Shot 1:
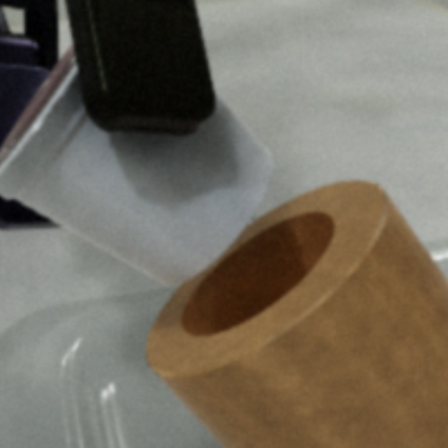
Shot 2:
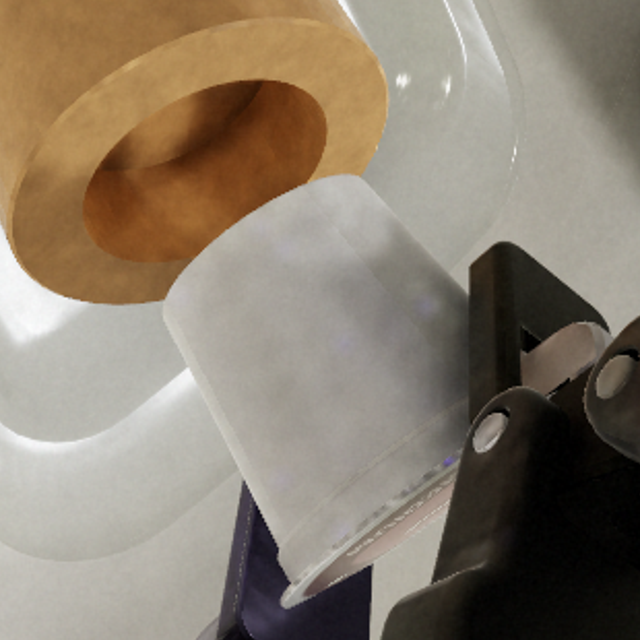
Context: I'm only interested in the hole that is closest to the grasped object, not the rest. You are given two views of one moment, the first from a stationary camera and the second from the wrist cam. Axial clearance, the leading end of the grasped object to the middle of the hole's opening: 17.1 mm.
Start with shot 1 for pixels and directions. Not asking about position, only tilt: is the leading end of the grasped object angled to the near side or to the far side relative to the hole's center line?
far side
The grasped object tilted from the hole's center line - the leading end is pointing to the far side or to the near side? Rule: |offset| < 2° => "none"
far side
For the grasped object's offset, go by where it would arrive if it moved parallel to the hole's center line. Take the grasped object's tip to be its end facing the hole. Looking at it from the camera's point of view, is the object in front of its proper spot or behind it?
front
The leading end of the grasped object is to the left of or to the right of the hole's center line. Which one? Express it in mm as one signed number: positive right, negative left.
+1
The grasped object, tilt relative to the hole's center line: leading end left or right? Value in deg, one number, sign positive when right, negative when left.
+11
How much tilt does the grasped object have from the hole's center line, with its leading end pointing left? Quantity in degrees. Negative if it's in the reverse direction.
-11
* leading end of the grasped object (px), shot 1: (210, 216)
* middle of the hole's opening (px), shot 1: (253, 272)
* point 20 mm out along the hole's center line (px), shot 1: (199, 206)
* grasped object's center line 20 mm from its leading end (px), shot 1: (140, 160)
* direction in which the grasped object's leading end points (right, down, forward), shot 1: [0.78, 0.53, 0.32]
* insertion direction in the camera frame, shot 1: [0.65, 0.72, 0.25]
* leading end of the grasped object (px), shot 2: (266, 251)
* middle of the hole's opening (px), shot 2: (208, 176)
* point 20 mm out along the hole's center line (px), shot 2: (261, 273)
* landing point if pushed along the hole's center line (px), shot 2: (220, 168)
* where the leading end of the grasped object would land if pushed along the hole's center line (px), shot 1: (256, 273)
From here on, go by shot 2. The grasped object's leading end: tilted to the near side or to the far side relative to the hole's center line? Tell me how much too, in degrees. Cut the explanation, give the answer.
12° to the near side
